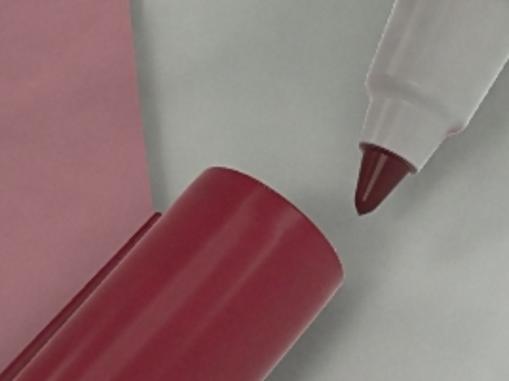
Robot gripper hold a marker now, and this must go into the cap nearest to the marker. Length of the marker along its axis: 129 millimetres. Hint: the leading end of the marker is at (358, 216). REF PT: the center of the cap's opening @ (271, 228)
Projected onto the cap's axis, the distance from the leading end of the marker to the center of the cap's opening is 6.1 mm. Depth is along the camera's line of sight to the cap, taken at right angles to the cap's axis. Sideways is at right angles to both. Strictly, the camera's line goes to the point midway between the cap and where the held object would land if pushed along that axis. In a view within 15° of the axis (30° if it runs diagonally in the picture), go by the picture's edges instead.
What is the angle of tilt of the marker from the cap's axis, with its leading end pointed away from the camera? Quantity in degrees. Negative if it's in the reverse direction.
13

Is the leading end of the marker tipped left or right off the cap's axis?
Right

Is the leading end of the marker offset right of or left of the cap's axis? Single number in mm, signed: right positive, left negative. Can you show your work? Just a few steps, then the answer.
Leading end at (358, 216), cap at (271, 228)
Gap along the axis ≈ 6.1 mm
Pushed straight in, it lands at (320, 264)
Its miss has a component of 61.2 px right
Scale that way ≈ 11.53 px/mm
Offset = 61.2 / 11.53 = 5.3 mm
Final answer: 5.3

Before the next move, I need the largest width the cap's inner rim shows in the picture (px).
157

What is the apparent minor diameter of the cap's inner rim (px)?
55

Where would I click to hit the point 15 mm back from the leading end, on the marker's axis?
(426, 80)

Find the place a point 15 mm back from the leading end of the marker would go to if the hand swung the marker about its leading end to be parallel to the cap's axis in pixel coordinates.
(441, 108)

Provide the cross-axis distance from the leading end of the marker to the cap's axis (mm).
5.3
